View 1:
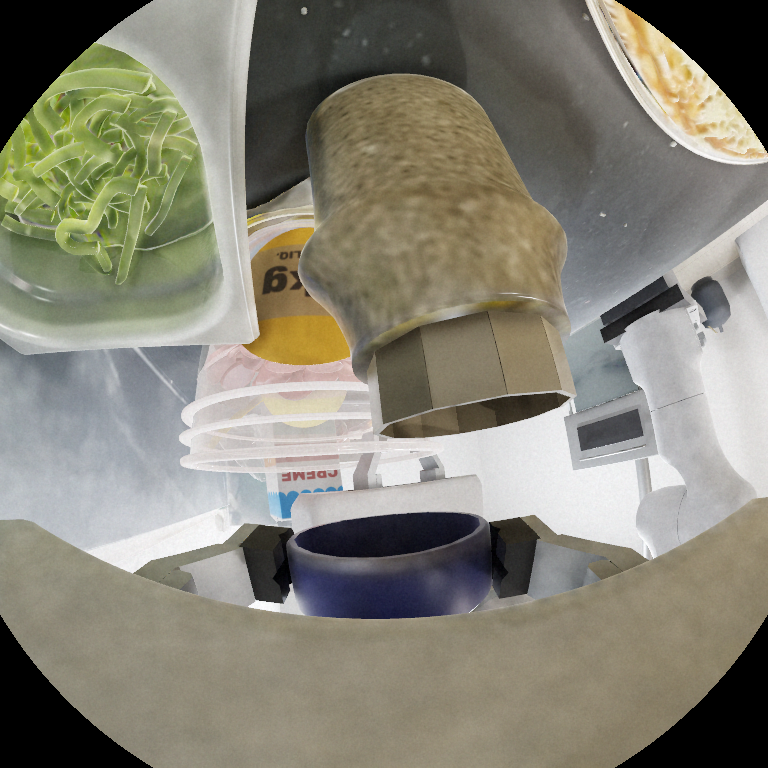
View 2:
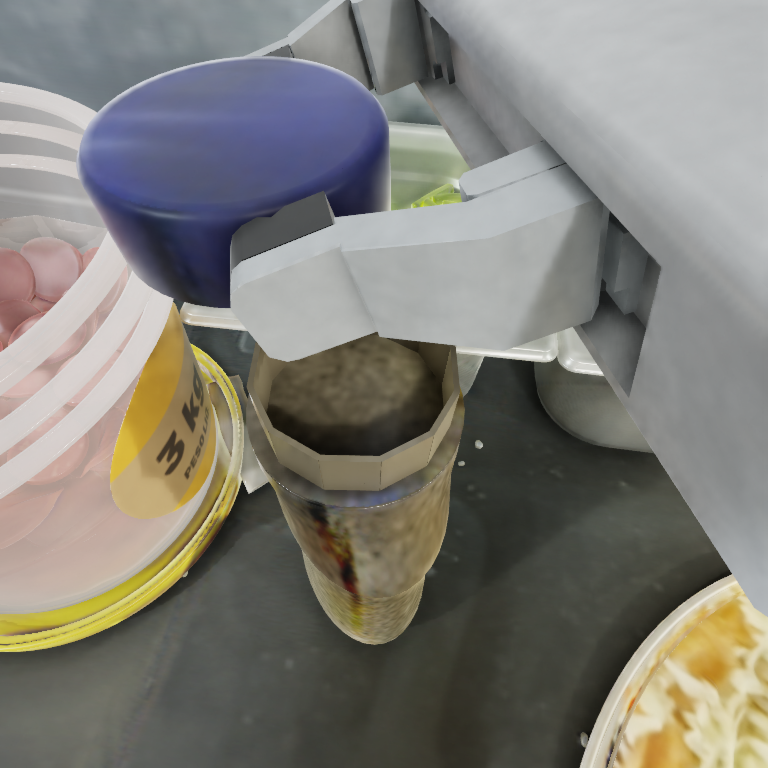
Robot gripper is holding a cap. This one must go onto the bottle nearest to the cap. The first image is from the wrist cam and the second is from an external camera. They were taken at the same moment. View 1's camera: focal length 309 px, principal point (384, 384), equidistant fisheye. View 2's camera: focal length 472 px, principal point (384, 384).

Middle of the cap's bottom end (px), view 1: (387, 529)
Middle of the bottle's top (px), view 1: (476, 420)
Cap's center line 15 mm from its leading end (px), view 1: (392, 577)
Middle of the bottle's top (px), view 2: (354, 366)
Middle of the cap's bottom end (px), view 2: (259, 214)
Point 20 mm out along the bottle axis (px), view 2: (352, 308)
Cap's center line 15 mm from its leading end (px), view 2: (241, 147)
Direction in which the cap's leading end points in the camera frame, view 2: [0.02, 0.56, 0.83]
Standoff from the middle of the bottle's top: 26.1 mm
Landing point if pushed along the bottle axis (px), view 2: (278, 299)
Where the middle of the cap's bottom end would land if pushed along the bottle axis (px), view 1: (377, 441)

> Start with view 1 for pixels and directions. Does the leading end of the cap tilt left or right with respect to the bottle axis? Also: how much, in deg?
0.8° right

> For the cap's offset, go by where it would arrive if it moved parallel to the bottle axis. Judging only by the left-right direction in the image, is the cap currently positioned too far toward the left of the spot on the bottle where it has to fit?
Yes

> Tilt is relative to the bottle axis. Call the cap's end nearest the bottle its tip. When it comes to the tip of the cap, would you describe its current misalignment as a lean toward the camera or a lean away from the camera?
Toward

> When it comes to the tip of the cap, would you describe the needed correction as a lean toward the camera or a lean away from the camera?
Away

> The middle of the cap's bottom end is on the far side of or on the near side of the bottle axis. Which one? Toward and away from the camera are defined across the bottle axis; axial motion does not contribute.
Far side
